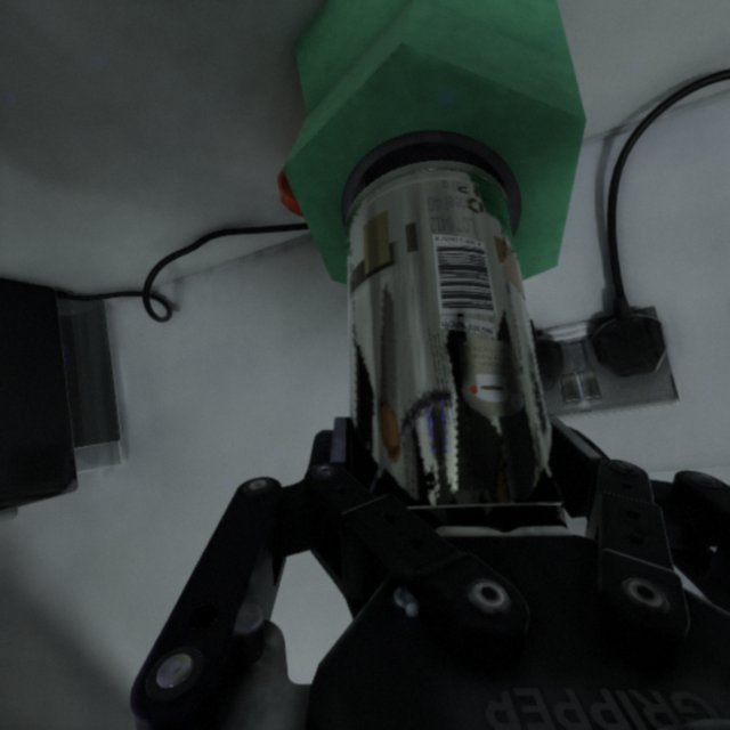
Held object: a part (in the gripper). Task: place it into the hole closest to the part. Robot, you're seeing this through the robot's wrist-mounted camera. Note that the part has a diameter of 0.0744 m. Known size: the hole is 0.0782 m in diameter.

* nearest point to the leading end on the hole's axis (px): (424, 240)
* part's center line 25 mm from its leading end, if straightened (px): (419, 265)
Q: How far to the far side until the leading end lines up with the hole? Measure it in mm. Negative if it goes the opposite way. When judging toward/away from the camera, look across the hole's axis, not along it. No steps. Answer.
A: 7.7
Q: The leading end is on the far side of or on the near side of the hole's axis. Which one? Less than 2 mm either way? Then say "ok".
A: near side
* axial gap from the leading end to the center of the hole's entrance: 14.7 mm
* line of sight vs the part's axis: 50 degrees
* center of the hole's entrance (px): (427, 220)
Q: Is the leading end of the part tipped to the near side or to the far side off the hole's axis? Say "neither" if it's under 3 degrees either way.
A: near side
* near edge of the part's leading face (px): (436, 159)
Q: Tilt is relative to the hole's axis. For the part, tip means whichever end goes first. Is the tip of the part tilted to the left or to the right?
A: The tip is tilted to the left.
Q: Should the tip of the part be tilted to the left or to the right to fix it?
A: The tip should be tilted to the right.
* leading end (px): (424, 227)
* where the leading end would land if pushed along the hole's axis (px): (427, 207)
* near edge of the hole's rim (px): (437, 142)
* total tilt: 15 degrees
